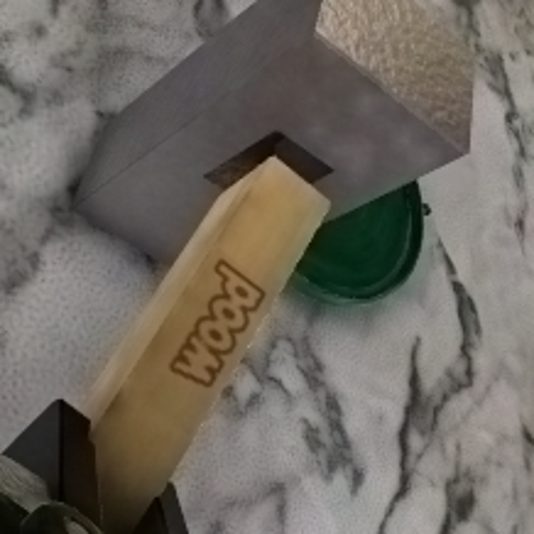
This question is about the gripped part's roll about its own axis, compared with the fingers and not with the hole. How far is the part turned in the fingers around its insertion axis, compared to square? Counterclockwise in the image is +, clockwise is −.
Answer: 10°
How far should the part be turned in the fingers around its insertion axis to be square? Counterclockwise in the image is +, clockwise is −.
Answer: -10°
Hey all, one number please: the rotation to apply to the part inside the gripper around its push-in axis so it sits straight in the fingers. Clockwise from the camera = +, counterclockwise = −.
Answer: 10°
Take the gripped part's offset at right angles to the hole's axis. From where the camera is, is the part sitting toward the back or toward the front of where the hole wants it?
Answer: front
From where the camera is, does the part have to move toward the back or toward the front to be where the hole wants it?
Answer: back
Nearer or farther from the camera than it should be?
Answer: nearer
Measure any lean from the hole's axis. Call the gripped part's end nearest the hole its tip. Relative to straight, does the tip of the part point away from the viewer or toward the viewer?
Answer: toward
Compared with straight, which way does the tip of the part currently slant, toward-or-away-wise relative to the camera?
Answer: Toward the camera
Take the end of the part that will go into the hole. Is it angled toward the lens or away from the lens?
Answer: Toward the lens
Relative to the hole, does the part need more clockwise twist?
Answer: Yes.
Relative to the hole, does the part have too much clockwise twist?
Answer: No.
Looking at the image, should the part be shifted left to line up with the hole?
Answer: Yes
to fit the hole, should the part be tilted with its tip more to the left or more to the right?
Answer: left
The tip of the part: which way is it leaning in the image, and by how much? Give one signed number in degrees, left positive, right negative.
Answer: -16°
